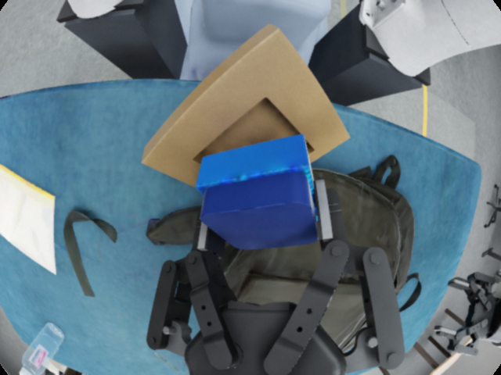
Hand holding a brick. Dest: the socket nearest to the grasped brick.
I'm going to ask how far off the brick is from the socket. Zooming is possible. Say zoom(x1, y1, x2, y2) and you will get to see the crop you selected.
zoom(130, 60, 330, 260)
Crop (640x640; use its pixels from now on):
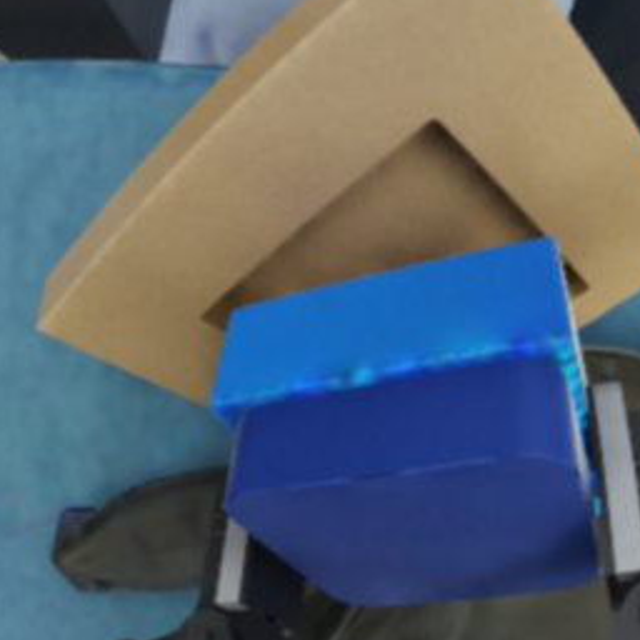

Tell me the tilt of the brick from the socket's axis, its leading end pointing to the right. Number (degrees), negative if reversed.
13.9

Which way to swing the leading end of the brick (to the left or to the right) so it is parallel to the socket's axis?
Left

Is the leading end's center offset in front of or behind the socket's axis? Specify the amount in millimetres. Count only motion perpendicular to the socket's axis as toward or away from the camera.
Behind, 0.3 mm

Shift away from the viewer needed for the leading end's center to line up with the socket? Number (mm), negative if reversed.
-0.3

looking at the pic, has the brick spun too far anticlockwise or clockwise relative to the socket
clockwise

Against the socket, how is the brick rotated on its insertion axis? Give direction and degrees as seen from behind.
Clockwise 19.5°

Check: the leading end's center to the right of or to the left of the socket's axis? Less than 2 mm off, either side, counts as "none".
none

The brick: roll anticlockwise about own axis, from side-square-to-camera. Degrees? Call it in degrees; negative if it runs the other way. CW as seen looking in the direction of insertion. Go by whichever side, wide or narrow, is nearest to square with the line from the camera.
17.6
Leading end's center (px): (432, 372)
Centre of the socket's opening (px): (407, 299)
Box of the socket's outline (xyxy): [198, 116, 590, 420]
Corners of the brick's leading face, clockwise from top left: (230, 307), (554, 232), (595, 426), (353, 462)
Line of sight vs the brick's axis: 52.6°
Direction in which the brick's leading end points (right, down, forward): [0.05, -0.83, 0.56]
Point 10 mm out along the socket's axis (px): (416, 329)
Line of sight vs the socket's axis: 46.4°
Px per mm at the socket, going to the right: 4.3

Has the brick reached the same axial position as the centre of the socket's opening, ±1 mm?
No
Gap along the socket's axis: 22.4 mm
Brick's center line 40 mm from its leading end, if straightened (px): (483, 540)
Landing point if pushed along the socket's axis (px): (410, 299)
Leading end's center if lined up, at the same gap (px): (429, 372)
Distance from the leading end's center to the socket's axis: 0.7 mm
